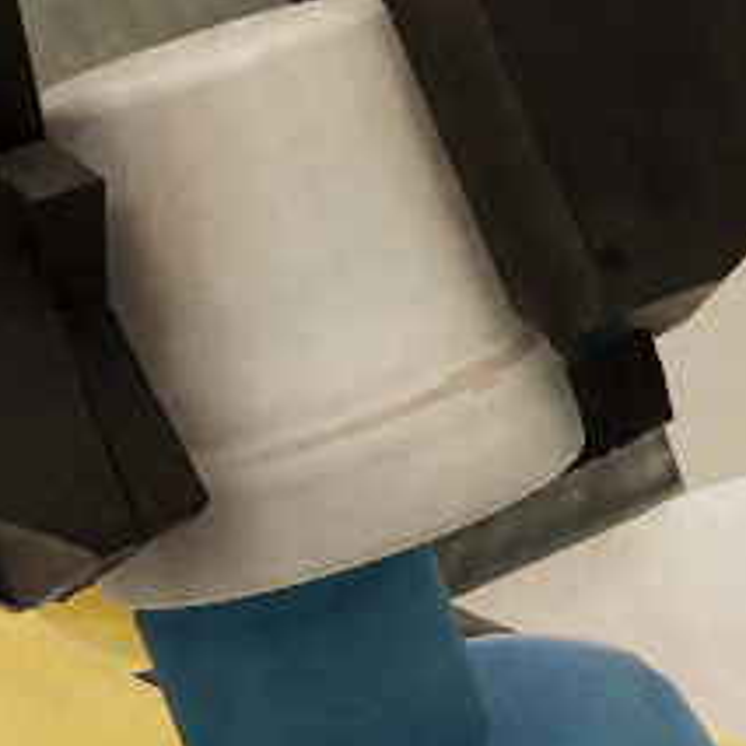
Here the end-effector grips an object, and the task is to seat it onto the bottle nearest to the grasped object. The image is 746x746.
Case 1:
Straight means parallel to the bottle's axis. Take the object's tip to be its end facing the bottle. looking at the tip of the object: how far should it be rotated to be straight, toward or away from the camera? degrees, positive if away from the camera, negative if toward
+10°

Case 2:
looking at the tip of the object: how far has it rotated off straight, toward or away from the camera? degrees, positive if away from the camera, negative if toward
-10°

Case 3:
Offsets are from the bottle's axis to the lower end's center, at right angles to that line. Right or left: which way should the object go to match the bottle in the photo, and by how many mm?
Left, 3.9 mm

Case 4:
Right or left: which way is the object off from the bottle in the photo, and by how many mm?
Right, 3.9 mm

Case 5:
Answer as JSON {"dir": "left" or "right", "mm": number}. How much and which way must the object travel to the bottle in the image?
{"dir": "left", "mm": 3.9}

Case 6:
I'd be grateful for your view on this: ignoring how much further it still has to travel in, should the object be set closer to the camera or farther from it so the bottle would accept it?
farther

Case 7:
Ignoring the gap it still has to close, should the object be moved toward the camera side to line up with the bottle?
No

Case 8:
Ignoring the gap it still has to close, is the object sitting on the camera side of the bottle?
Yes
